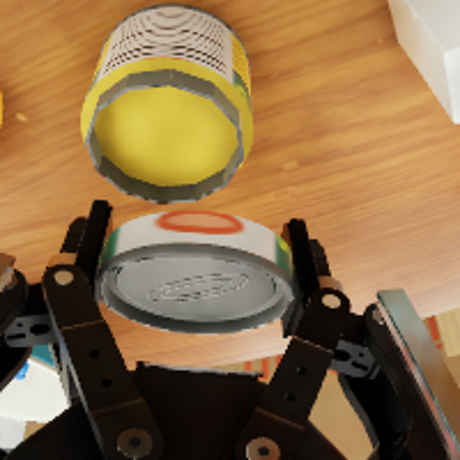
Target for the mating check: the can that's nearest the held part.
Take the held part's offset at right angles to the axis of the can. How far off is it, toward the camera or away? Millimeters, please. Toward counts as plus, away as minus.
-20.9 mm
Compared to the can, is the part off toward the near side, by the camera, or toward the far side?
Toward the far side, 20.9 mm.
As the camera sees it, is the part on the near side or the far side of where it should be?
the far side
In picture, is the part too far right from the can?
Yes
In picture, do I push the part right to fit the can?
No
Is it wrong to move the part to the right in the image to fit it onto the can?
Yes
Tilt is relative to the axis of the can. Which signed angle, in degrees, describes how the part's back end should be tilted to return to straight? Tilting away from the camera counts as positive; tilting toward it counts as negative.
-9°
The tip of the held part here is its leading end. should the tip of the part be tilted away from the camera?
yes
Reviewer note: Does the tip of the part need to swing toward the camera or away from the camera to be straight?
The tip needs to swing 9° away from the camera.
